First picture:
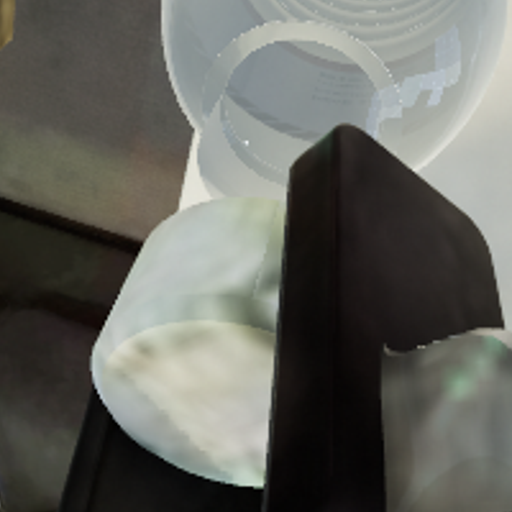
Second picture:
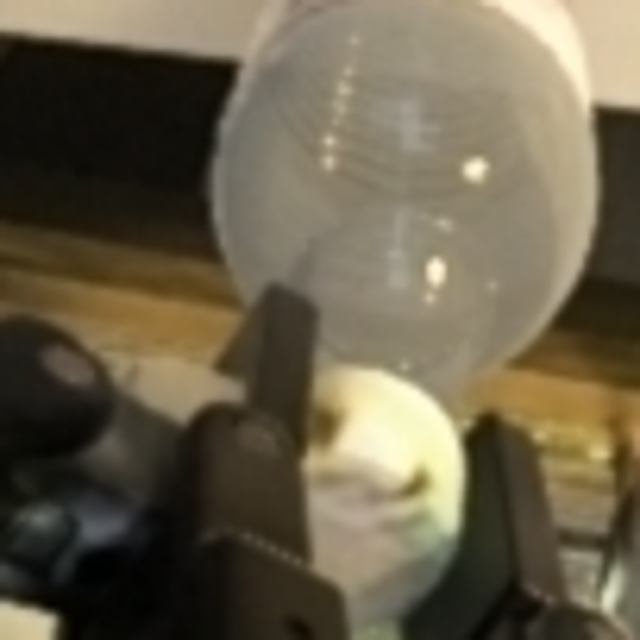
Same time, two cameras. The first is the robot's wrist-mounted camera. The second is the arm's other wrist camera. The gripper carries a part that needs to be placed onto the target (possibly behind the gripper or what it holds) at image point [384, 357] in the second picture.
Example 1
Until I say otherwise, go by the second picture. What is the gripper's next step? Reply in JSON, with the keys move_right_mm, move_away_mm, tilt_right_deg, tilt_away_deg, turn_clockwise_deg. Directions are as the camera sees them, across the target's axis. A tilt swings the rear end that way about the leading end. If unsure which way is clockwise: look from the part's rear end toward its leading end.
{"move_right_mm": 2.8, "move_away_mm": 2.1, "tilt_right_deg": 1, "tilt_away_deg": 1, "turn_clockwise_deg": 0}
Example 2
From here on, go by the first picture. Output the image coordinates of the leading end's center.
(264, 302)
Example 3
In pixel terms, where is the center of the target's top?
(283, 172)
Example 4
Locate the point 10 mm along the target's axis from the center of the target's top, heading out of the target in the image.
(269, 218)
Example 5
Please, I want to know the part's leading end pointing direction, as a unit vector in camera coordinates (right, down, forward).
[0.14, -0.66, 0.74]
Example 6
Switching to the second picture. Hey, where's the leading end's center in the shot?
(347, 463)
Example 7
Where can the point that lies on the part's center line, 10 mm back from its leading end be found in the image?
(339, 518)
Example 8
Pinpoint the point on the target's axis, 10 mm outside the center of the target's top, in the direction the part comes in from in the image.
(378, 401)
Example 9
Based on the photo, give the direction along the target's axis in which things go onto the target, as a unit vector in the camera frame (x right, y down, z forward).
[0.12, -0.38, 0.92]
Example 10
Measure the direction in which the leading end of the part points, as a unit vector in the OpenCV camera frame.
[0.13, -0.36, 0.92]
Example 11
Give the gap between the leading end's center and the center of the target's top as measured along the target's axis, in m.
0.0260 m
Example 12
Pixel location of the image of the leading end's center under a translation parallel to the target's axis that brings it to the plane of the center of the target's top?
(364, 341)
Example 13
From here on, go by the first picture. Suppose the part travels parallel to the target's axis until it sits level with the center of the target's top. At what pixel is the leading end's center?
(304, 161)
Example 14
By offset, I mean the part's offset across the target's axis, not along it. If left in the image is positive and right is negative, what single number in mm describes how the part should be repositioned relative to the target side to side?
+2.2 mm
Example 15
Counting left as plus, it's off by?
-2.2 mm
